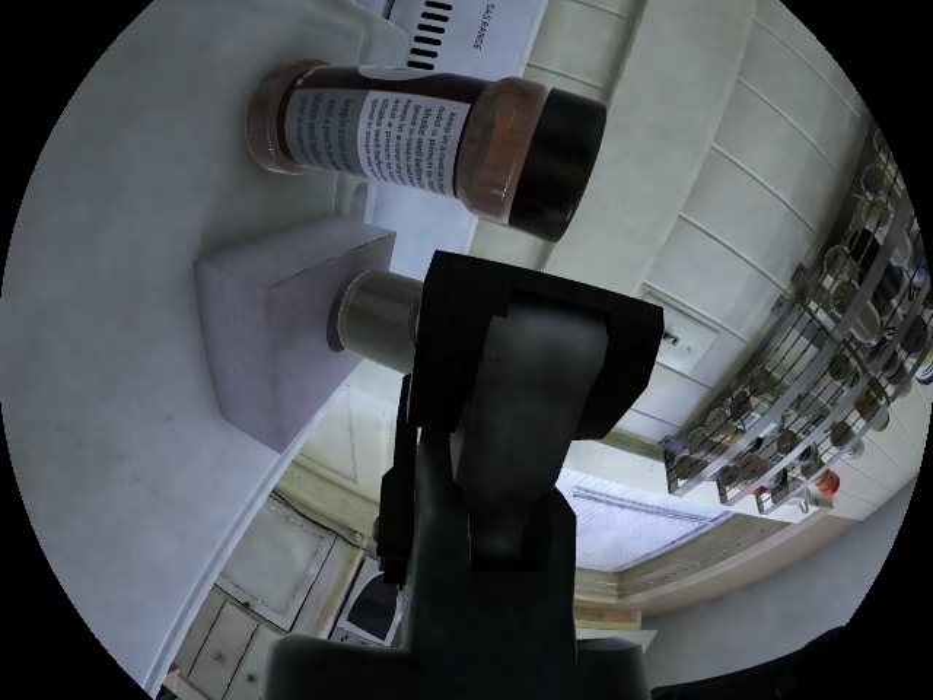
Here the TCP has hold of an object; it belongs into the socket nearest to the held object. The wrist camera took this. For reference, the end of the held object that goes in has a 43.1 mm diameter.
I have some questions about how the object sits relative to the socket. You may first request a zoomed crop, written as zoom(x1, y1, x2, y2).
zoom(300, 220, 450, 370)
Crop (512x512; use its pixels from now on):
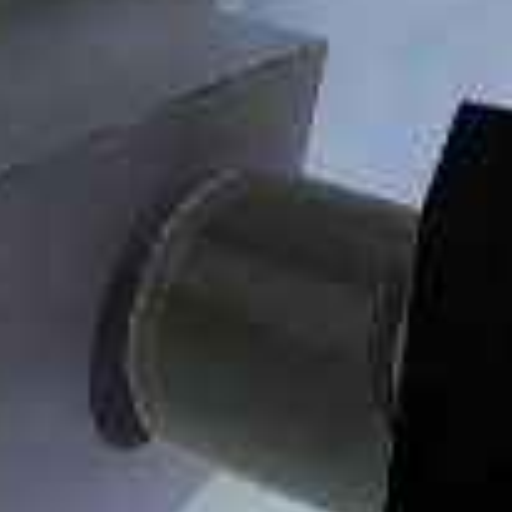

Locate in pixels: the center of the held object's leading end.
(205, 303)

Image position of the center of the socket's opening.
(173, 306)

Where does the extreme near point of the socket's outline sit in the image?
(109, 283)

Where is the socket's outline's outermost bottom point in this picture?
(123, 451)

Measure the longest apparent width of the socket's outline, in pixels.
308

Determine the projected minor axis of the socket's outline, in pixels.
121

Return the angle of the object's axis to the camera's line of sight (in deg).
60

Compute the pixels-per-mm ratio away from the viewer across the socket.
2.7

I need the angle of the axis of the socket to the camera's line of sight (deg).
67

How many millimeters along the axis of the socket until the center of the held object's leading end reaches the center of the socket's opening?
3.6 mm

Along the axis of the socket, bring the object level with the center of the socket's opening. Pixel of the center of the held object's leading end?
(184, 295)

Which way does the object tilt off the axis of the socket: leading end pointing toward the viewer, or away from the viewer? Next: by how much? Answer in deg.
8° away

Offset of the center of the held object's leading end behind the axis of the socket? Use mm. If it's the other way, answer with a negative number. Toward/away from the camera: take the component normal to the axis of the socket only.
2.3

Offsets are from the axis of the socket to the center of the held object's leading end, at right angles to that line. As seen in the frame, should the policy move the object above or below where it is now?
Below

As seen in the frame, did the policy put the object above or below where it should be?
Above

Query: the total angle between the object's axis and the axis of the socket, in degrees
8
